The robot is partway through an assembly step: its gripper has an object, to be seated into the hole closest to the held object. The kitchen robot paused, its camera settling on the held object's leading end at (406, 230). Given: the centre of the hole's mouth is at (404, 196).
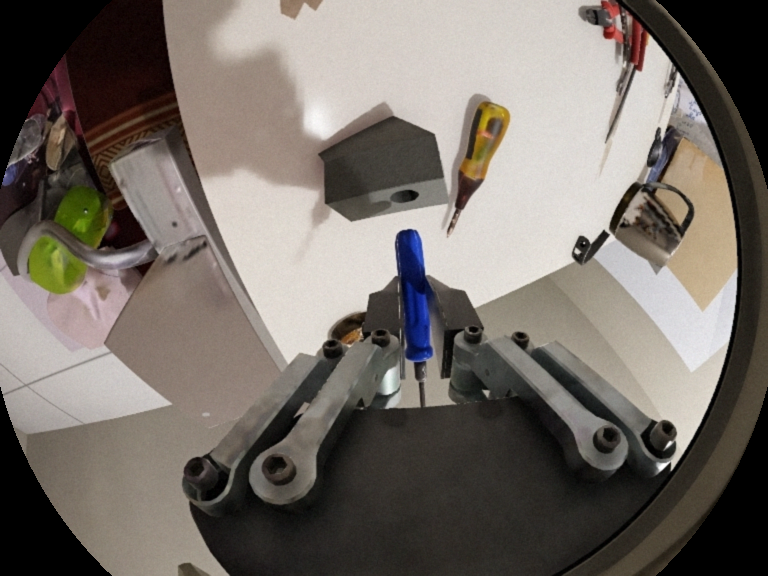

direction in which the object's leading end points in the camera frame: [-0.10, -0.99, 0.05]
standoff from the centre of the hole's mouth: 20 mm
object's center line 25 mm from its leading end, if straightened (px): (412, 277)
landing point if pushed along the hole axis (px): (403, 197)
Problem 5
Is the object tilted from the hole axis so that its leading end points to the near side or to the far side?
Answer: near side
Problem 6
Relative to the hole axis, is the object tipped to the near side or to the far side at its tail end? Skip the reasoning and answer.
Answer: far side
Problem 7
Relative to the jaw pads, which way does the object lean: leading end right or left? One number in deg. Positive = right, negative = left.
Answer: -3
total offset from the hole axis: 1 mm
